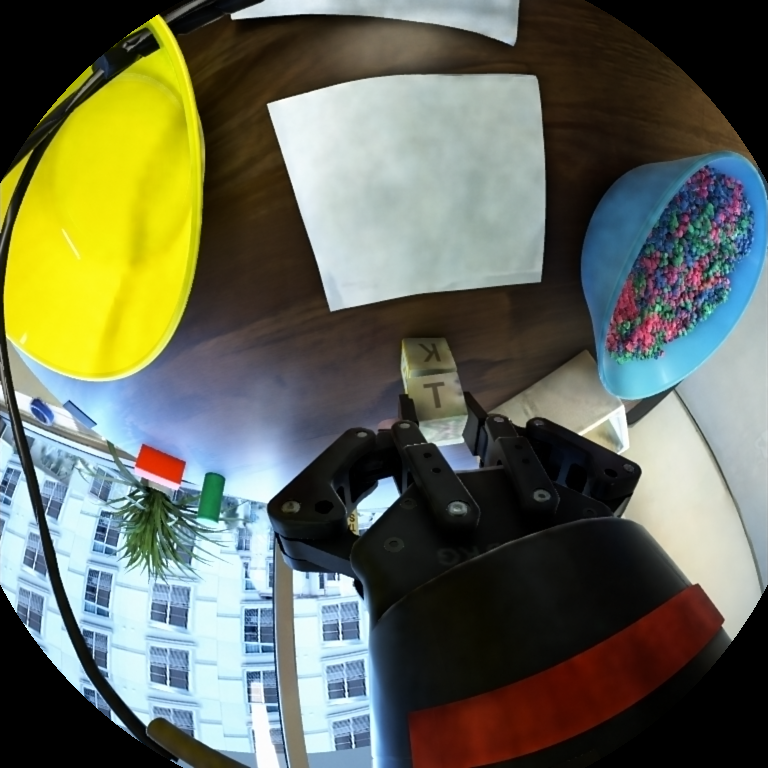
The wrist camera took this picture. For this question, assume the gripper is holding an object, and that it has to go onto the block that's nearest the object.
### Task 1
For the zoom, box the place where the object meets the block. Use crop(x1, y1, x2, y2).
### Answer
crop(340, 350, 470, 480)
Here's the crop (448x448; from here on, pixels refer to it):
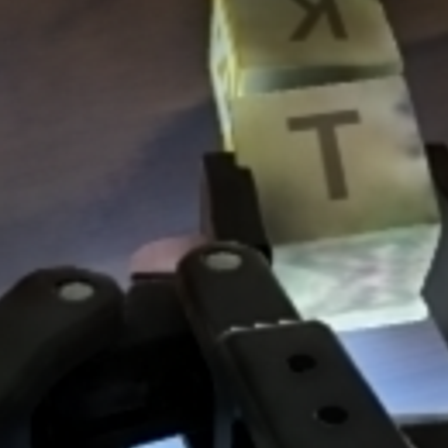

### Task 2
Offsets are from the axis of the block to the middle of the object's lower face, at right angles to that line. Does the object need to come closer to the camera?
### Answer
No.

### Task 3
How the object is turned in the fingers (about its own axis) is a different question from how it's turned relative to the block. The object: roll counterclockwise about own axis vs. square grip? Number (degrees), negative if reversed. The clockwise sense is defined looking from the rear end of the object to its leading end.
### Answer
8

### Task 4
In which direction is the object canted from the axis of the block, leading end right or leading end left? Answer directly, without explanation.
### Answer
right

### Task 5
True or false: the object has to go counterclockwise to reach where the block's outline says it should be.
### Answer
False.

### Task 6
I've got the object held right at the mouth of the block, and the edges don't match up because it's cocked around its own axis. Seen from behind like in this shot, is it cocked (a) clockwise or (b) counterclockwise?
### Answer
b

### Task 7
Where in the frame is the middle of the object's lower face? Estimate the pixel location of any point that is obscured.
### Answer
[318, 141]

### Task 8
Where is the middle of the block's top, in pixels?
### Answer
[314, 121]

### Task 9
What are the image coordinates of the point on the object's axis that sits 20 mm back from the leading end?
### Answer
[335, 234]

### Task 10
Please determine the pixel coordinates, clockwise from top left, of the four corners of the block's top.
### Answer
[241, 69], [406, 60], [377, 167], [229, 177]

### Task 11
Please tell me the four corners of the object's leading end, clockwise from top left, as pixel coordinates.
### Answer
[226, 94], [404, 72], [397, 181], [240, 201]

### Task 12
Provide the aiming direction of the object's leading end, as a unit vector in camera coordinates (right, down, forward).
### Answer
[-0.04, -0.75, 0.66]

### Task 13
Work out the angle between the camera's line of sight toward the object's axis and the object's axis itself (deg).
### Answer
51

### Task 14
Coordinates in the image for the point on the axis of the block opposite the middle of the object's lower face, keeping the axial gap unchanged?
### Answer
[320, 145]

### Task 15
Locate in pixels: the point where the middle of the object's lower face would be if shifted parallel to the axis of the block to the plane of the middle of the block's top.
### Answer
[311, 116]

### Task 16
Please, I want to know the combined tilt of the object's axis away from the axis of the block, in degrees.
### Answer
3
